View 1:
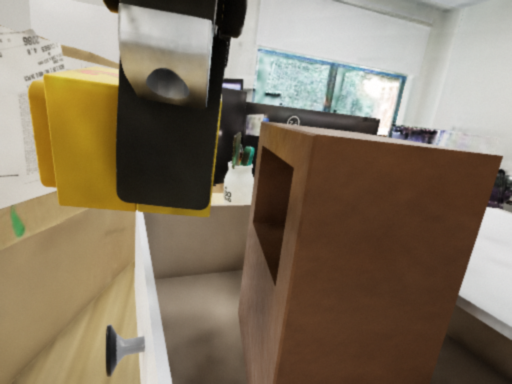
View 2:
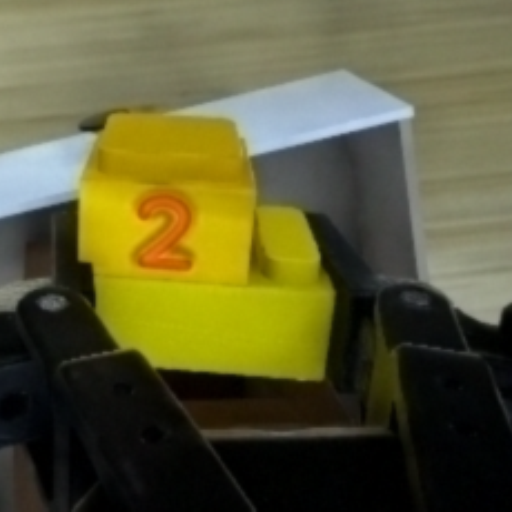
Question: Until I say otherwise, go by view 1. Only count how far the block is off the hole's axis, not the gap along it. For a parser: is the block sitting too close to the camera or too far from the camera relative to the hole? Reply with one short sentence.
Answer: It is too close to the camera.
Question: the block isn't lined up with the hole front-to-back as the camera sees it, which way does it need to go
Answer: back, away from the camera
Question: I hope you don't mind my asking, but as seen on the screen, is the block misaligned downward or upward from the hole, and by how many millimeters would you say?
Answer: Upward, 19.5 mm
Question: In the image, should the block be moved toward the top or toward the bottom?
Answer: Bottom
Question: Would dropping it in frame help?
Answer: Yes
